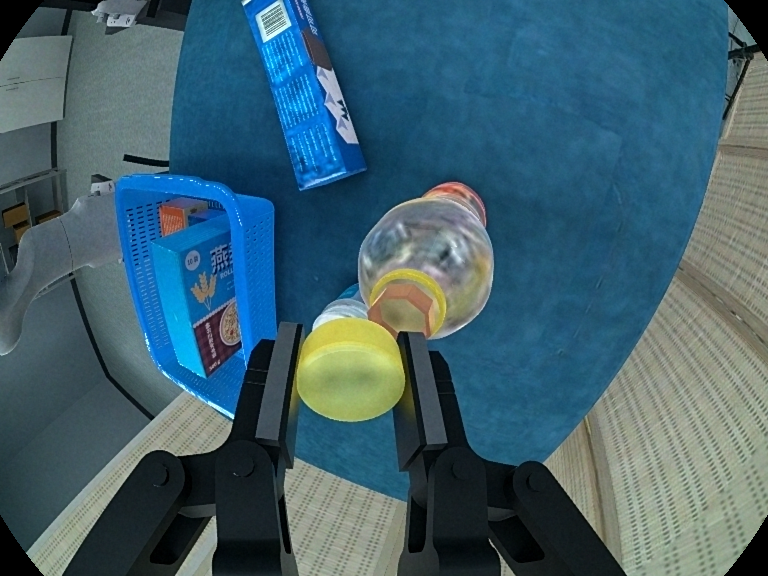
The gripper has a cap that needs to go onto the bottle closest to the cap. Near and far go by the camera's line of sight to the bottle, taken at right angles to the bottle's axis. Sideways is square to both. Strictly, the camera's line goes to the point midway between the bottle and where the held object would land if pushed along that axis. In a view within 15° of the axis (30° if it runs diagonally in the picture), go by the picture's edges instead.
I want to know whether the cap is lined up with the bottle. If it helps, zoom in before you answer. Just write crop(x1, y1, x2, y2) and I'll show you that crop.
crop(240, 260, 470, 490)
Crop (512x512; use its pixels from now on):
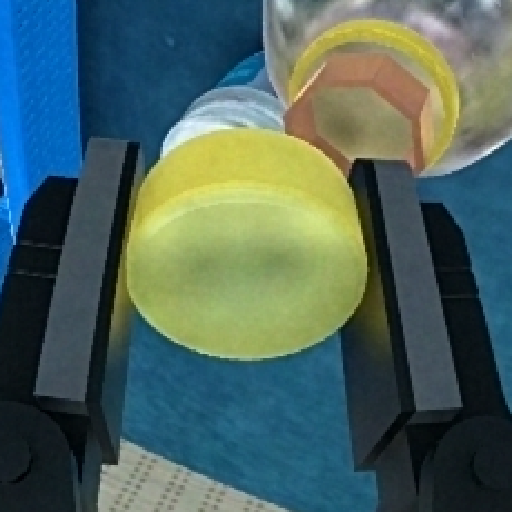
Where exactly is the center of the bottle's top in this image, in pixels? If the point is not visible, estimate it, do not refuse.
(352, 143)
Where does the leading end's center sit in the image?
(246, 216)
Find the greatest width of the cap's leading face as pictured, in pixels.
217 px
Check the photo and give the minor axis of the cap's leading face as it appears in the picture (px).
169 px
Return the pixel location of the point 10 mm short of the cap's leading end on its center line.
(245, 266)
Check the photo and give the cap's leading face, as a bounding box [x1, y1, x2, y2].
[137, 123, 353, 292]
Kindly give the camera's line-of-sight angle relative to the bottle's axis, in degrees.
35 degrees
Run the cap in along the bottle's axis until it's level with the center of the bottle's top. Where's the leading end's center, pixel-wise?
(301, 131)
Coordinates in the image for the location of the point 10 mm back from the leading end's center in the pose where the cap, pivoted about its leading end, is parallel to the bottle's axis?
(215, 262)
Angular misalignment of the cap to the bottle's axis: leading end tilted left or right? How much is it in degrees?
Left, 20 degrees
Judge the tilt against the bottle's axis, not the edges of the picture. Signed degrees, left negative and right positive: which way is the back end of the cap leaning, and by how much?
+20°
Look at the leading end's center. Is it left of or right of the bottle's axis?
Left
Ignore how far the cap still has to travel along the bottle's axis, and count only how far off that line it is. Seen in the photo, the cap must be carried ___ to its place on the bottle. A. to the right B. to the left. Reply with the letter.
A
